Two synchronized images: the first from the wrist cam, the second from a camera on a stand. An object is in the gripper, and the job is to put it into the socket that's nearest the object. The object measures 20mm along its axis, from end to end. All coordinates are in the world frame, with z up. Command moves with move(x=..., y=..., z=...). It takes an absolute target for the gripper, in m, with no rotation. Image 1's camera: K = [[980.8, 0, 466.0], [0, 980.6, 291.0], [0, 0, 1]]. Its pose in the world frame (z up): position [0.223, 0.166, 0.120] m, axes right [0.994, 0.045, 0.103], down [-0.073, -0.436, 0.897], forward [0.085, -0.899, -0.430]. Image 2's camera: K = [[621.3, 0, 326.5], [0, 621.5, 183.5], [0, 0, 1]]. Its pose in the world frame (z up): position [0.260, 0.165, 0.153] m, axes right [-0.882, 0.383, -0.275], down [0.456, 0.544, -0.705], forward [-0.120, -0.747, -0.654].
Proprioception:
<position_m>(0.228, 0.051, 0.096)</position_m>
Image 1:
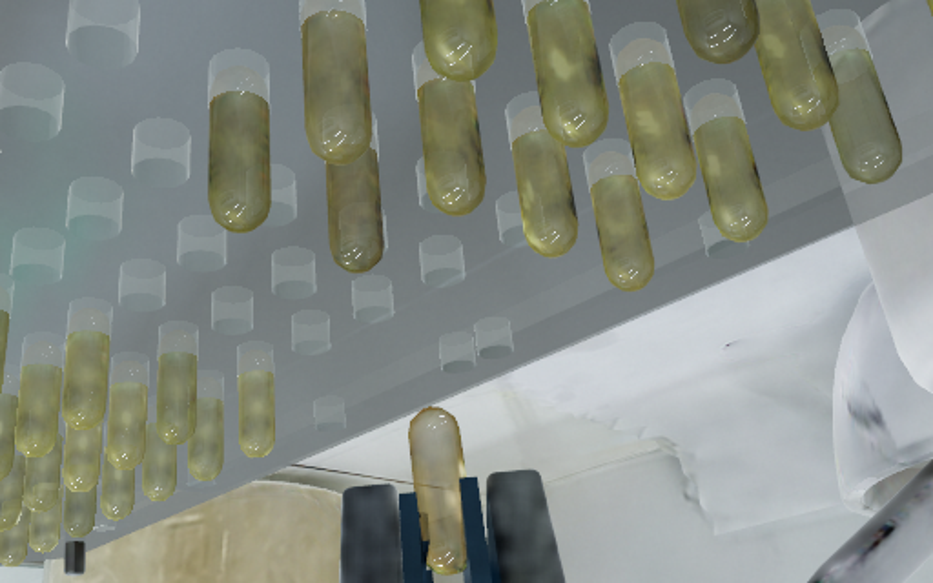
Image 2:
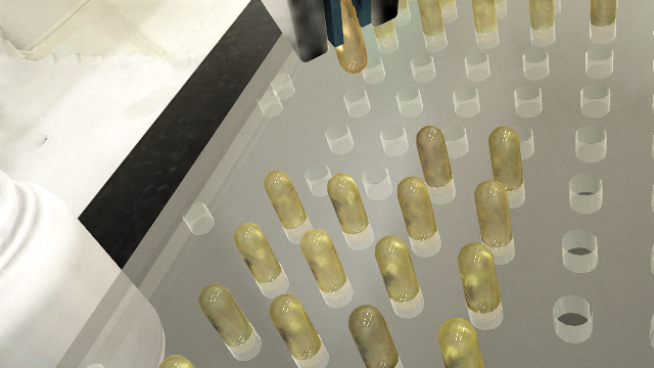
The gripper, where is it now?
(0.228, 0.051, 0.096)

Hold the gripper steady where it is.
move(x=0.228, y=0.051, z=0.096)

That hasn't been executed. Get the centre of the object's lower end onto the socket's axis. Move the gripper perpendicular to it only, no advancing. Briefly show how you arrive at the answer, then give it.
Now at (0.228, 0.051, 0.096)
Move by (0.004, 0.003, 0.000)
x: 0.228 + 0.004 = 0.232
y: 0.051 + 0.003 = 0.054
z: 0.096 + 0.000 = 0.096
Answer: move(x=0.232, y=0.054, z=0.096)
